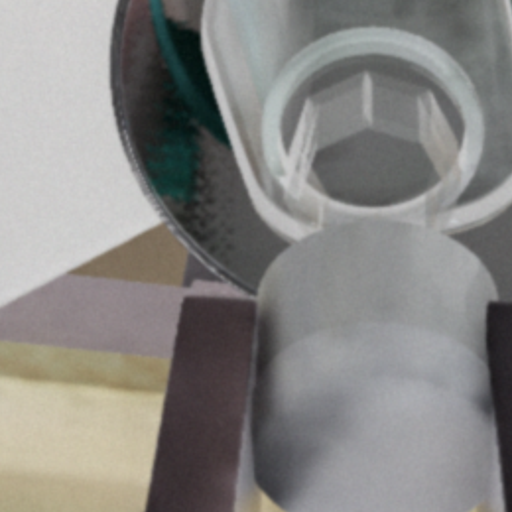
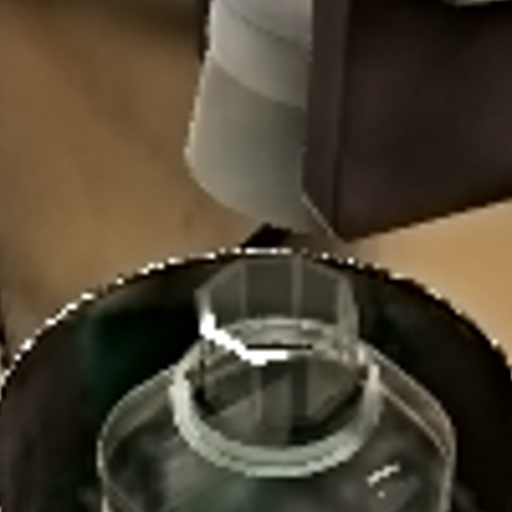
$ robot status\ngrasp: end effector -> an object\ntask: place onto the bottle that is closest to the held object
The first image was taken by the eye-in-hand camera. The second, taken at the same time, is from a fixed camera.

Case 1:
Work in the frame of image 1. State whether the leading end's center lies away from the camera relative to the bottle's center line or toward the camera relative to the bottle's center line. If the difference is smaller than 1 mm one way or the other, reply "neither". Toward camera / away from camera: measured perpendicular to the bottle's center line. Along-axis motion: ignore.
away

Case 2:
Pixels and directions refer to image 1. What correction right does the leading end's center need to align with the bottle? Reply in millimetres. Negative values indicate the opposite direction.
0

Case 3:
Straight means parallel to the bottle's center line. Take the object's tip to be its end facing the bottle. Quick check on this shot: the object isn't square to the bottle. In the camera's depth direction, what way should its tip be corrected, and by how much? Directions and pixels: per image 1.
Away from the camera, 12°

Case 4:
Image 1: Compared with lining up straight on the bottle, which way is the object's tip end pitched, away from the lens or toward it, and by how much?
Toward the lens, 12°

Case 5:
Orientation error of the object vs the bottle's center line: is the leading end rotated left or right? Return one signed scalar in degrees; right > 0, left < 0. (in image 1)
0

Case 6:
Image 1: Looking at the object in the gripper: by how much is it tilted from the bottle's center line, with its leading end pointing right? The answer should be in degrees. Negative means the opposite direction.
0
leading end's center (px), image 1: (377, 307)
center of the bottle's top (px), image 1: (372, 195)
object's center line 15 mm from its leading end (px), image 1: (377, 427)
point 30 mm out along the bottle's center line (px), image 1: (373, 363)
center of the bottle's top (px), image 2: (276, 304)
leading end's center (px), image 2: (299, 171)
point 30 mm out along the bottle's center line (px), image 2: (273, 67)
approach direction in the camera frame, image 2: [0.06, 0.76, 0.64]
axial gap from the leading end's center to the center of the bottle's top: 17 mm
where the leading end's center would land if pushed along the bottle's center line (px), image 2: (298, 295)
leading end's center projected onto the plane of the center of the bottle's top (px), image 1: (376, 219)
